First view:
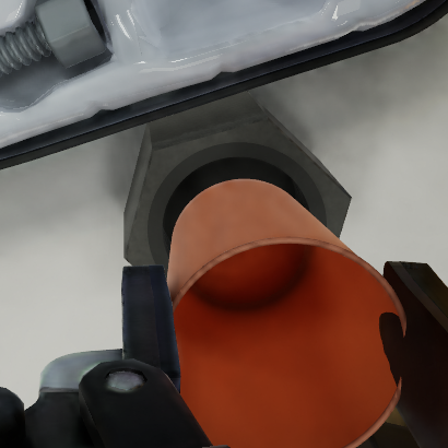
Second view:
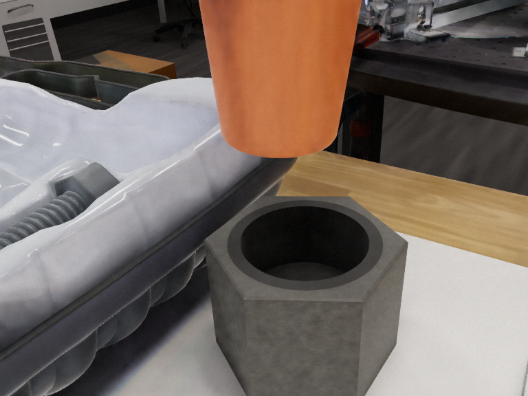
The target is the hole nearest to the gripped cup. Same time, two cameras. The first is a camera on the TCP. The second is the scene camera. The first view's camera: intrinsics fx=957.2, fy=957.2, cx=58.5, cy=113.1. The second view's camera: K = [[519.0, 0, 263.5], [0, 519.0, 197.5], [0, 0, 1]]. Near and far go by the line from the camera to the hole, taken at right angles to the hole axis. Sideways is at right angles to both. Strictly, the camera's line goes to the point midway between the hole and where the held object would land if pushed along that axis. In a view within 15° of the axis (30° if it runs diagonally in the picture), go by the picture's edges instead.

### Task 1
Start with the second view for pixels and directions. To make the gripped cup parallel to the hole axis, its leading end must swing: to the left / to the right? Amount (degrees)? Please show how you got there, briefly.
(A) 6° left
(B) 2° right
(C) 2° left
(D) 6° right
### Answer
Leading end at (278, 134)
30 mm back along its center line: (280, 13)
If it were straight, that would be at (275, 13)
The difference has a component of 5.2 px to the right
At about 4.36 px/mm, that's 5.2 / 4.36 = 1.2 mm
Its back end leans asin(1.2 / 30) = 2° that way, so its leading end points to the left
Final answer: B
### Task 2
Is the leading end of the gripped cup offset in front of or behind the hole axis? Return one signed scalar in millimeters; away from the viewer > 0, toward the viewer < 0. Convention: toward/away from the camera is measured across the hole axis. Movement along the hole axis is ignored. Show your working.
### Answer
The second view: leading end at (278, 134), hole at (304, 239)
The first view: leading end at (240, 244), hole at (236, 228)
Let g be the gap along the axis, d the offset away from the second view's camera, and s the offset to the right in the second view
s ≈ -6.3 mm
In the second view it looks 27.2 mm out along the axis: 0.82 g + 0.57 d + 0.01 s = 27.2
In the first view it looks -0.3 mm across the axis (right is positive): 0.89 d + 0.46 s = -0.3
Solving: g = 31.2 mm, d = 2.9 mm
Final answer: 2.9
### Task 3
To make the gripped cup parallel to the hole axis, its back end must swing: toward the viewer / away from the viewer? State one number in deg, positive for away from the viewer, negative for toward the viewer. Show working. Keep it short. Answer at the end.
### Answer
Leading end at (278, 134)
30 mm back along its center line: (280, 13)
If it were straight, that would be at (275, 13)
The difference has a component of 0.3 px toward the viewer
At about 0.85 px/mm, that's 0.3 / 0.85 = 0.4 mm
Its back end leans asin(0.4 / 30) = 1° that way, so its leading end points away from the viewer
Final answer: 1
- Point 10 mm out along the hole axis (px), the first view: (241, 241)
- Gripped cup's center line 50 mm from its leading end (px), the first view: (284, 351)
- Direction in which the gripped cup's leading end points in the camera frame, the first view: [0.04, -0.22, 0.97]
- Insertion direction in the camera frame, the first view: [0.07, -0.18, 0.98]
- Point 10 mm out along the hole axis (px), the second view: (304, 209)
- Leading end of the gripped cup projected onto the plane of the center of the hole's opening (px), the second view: (282, 234)
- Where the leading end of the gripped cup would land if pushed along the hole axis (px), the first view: (225, 204)
